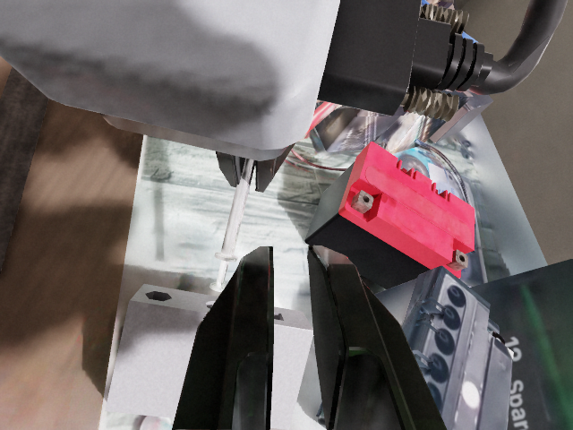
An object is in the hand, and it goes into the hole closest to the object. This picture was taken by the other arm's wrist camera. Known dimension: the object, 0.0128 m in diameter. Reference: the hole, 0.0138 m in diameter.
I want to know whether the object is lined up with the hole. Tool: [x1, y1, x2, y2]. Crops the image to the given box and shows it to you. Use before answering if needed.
[130, 180, 290, 340]
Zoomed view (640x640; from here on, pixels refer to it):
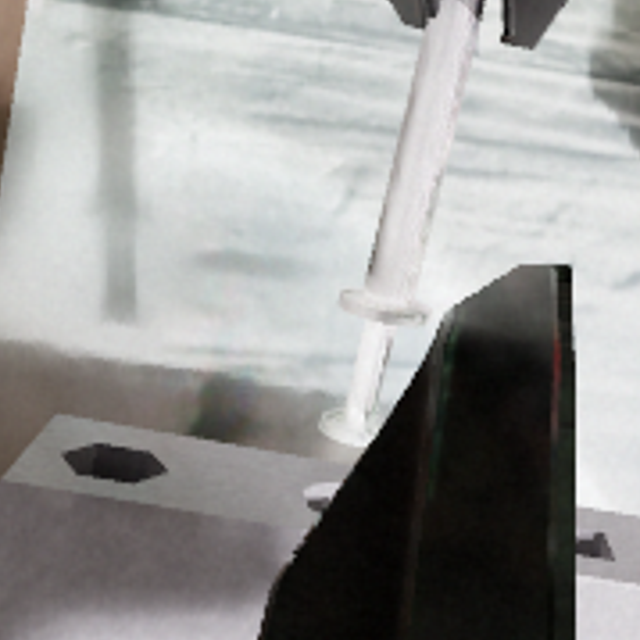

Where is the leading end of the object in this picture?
(355, 432)

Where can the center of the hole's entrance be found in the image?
(353, 503)

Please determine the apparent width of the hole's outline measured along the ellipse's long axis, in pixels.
104 px

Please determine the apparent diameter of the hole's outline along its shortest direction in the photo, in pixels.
39 px

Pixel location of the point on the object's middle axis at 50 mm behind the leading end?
(440, 78)

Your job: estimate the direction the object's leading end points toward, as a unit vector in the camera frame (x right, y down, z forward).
[-0.24, 0.97, 0.07]

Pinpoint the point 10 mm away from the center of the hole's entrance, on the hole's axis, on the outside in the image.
(370, 432)

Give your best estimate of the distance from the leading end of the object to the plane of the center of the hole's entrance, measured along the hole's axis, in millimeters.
8.4 mm

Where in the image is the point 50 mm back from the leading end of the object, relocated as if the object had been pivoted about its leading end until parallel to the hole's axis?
(439, 77)

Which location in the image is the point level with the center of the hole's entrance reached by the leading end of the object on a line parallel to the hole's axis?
(341, 491)

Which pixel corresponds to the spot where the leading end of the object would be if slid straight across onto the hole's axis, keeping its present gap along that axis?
(367, 443)

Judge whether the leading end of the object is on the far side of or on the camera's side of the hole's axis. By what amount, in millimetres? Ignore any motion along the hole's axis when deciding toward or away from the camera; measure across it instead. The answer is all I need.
Far side, 3.4 mm

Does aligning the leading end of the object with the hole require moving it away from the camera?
No
